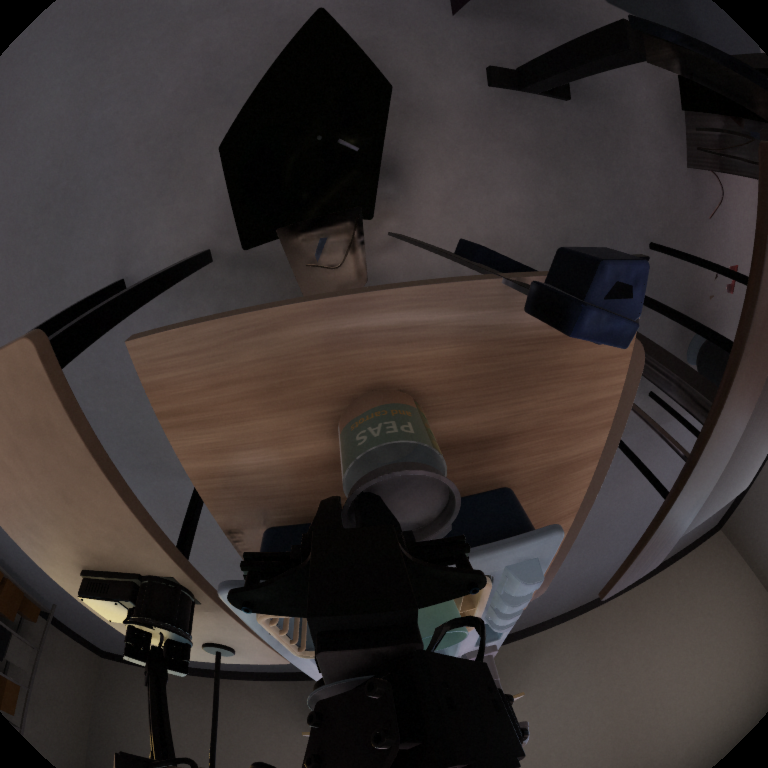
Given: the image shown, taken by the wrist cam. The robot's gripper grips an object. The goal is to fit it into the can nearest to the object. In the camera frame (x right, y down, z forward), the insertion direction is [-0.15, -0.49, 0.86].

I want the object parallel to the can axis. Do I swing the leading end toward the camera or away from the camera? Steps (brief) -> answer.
If it were straight, the object would be seen about 50° from end-on
It's seen about 49° from end-on
Its tail end leans 50 - 49 = 1° toward the camera, so its leading end points away from the camera
Answer: toward
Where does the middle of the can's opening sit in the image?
(395, 481)
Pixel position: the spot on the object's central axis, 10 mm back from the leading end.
(402, 514)
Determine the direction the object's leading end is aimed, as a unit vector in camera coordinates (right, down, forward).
[-0.14, -0.47, 0.87]
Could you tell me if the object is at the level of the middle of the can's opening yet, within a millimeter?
no
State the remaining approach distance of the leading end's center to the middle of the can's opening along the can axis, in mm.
13.9 mm
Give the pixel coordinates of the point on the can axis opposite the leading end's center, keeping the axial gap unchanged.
(400, 498)
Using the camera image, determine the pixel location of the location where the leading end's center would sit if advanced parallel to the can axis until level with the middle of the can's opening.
(395, 483)
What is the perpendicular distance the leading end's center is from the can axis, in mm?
1.9 mm
